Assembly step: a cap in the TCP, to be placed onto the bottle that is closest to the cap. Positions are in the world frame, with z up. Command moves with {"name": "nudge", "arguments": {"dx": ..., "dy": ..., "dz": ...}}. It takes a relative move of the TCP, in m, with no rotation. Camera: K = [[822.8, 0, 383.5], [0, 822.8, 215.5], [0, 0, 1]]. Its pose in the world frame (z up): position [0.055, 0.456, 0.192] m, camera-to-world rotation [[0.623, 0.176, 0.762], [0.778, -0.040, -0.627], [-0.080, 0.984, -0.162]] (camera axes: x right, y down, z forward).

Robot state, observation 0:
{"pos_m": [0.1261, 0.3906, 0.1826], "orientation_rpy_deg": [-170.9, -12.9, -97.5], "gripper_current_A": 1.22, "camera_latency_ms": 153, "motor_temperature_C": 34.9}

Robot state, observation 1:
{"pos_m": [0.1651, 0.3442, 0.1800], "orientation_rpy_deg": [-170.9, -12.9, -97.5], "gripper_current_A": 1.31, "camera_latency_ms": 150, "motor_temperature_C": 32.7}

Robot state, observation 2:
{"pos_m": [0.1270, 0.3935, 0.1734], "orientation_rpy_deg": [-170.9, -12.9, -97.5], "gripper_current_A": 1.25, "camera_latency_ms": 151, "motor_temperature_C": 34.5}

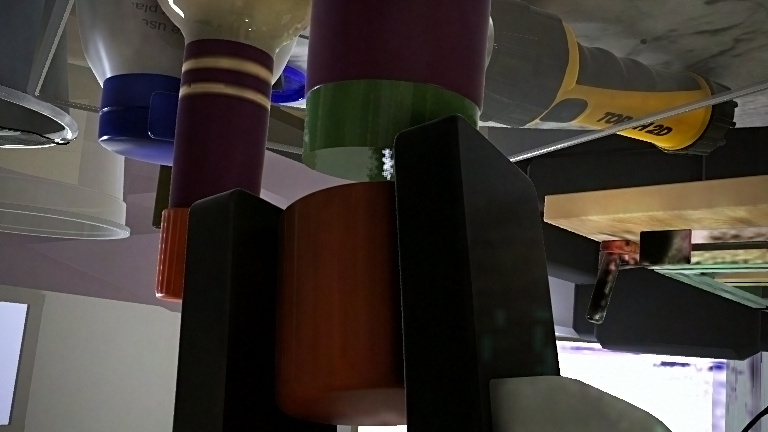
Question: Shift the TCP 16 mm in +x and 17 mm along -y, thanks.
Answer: {"name": "nudge", "arguments": {"dx": 0.0160, "dy": -0.0170, "dz": 0.0000}}
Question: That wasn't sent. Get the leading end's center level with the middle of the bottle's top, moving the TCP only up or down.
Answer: {"name": "nudge", "arguments": {"dx": 0.0000, "dy": 0.0000, "dz": -0.0064}}
